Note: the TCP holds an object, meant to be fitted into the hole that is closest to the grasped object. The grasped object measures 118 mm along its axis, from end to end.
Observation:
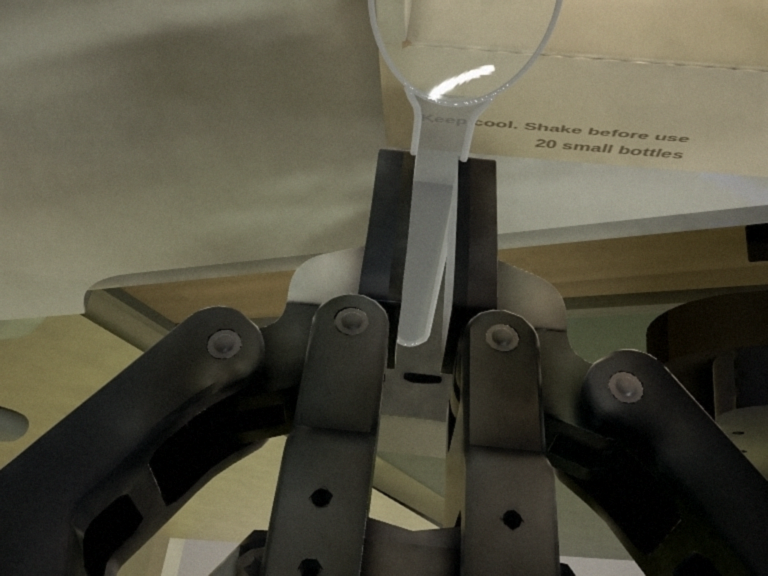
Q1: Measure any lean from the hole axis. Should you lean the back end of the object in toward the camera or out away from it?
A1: toward
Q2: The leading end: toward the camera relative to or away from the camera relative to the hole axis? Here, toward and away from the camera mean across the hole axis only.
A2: toward
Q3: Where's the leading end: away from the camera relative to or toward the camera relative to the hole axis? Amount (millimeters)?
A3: toward, 2.7 mm
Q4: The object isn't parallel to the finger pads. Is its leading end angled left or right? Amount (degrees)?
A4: left, 1 degree
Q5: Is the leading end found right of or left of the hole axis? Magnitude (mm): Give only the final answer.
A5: left, 6.0 mm
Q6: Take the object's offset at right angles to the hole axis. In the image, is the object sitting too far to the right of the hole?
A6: No
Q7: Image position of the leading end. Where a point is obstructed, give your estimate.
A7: [407, 343]
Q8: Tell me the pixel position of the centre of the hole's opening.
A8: [422, 378]
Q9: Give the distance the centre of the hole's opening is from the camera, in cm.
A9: 23.3 cm
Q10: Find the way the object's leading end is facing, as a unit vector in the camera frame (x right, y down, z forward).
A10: [-0.07, 0.59, 0.80]
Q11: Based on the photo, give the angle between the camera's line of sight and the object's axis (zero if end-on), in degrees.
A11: 33 degrees
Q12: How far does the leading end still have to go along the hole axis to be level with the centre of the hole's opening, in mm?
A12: 31.6 mm
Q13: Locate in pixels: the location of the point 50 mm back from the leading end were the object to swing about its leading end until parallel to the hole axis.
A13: [422, 252]
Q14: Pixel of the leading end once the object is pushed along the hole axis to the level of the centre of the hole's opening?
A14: [400, 383]
